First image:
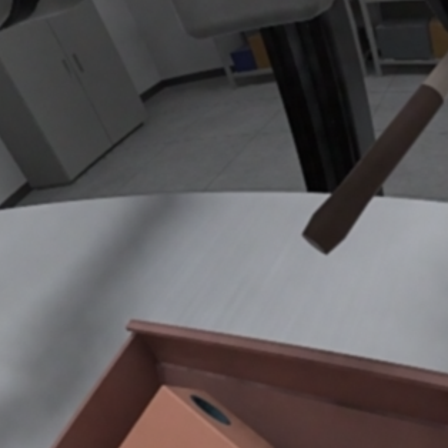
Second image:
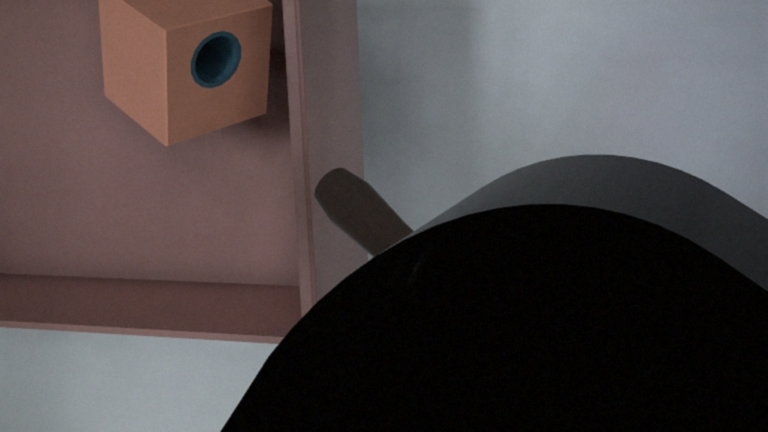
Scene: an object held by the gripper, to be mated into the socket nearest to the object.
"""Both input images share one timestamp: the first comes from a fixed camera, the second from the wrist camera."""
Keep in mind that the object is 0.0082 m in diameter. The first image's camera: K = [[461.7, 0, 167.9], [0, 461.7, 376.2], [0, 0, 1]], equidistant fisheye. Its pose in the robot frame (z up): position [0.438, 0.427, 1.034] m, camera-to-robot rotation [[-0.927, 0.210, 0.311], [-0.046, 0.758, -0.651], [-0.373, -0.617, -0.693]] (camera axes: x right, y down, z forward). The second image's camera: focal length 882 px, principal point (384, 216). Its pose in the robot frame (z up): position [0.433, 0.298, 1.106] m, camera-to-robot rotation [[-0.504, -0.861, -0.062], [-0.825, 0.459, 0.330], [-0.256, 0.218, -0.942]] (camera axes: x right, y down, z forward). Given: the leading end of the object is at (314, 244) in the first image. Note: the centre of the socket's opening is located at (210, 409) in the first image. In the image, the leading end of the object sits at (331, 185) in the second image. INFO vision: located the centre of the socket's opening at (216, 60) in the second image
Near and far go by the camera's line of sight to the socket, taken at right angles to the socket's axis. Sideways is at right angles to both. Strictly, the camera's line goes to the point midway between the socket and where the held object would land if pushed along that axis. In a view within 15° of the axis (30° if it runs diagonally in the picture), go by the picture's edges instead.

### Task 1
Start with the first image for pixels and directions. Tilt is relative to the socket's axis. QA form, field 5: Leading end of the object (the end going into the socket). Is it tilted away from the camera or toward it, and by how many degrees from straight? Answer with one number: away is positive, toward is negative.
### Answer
4°
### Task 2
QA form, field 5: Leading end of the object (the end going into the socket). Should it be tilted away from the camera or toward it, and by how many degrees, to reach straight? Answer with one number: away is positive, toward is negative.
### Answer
-4°
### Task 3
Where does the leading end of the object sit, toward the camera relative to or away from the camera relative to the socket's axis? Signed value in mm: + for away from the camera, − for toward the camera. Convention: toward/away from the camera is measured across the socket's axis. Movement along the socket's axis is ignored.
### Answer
-7.8
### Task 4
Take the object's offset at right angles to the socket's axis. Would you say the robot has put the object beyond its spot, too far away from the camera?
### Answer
No
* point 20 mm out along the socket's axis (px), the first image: (262, 337)
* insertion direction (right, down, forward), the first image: [-0.55, 0.81, 0.20]
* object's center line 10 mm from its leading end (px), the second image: (372, 223)
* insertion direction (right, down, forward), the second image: [-0.69, -0.50, 0.53]
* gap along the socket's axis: 42.1 mm
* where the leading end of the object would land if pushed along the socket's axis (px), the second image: (179, 72)
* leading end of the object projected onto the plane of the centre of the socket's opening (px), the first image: (198, 410)
